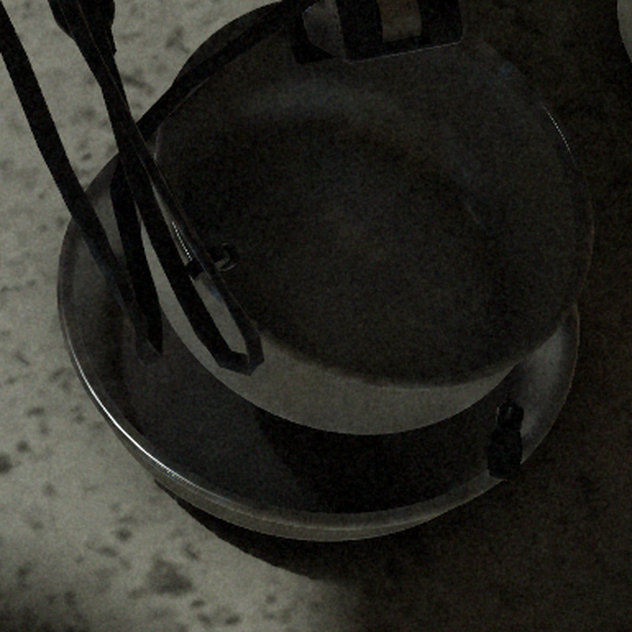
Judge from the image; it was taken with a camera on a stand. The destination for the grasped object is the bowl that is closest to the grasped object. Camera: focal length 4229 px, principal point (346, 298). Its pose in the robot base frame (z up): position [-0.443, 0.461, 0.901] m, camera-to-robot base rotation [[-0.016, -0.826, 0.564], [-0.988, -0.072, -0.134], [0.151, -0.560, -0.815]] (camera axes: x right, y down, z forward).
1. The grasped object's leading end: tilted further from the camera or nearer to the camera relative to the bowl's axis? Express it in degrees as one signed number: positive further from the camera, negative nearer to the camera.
2
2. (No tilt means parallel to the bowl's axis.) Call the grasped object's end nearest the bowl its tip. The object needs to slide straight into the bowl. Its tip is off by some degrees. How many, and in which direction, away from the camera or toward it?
2 degrees, away from the camera.
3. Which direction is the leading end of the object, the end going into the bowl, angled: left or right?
left
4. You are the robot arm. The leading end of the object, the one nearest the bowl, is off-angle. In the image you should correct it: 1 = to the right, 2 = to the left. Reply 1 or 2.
1
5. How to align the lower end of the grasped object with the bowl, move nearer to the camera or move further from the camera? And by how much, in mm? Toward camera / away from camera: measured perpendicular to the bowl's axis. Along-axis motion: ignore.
nearer, 0.4 mm
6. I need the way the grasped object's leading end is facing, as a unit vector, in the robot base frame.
[0.06, 0.15, -0.99]
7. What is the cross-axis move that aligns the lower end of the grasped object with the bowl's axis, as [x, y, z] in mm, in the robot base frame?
[-0.4, -0.1, 0.0]
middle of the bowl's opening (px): (320, 299)
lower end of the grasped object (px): (327, 271)
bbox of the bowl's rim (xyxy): [72, 98, 564, 514]
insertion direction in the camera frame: [-0.15, 0.56, 0.81]
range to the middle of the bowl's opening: 107.1 cm
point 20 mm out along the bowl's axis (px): (332, 254)
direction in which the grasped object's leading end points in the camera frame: [-0.30, 0.49, 0.82]
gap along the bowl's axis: 11.8 mm
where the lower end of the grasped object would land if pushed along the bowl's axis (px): (320, 298)
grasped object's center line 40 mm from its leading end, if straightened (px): (351, 178)
